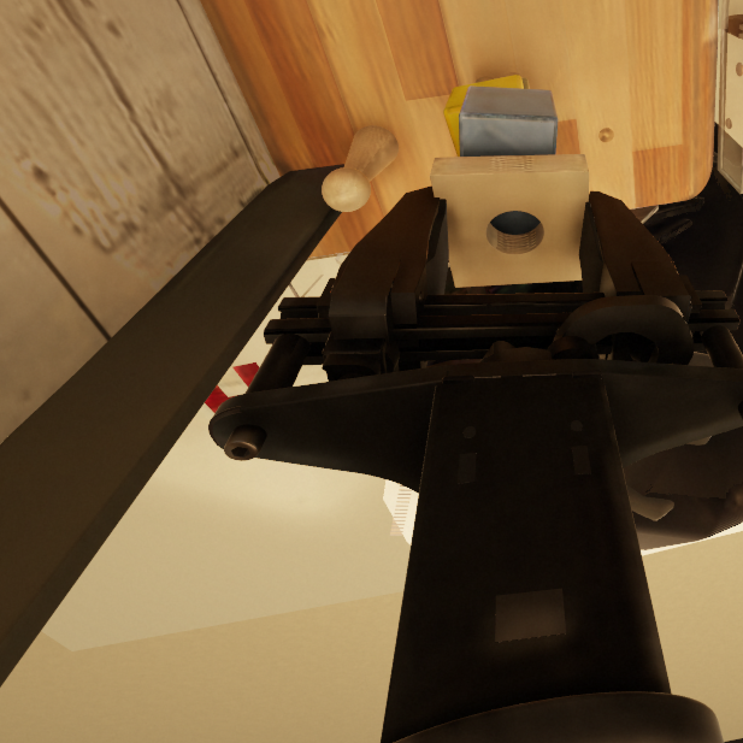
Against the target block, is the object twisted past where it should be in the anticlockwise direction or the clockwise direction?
anticlockwise
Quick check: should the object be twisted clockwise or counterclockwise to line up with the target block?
clockwise
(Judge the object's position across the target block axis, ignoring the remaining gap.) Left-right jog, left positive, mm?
3.1 mm
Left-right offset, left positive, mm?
-3.1 mm
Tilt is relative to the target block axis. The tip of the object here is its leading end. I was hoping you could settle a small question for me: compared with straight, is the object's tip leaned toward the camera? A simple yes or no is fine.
Yes
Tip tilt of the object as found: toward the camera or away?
As found, the tip is tilted 7.0° toward the camera.
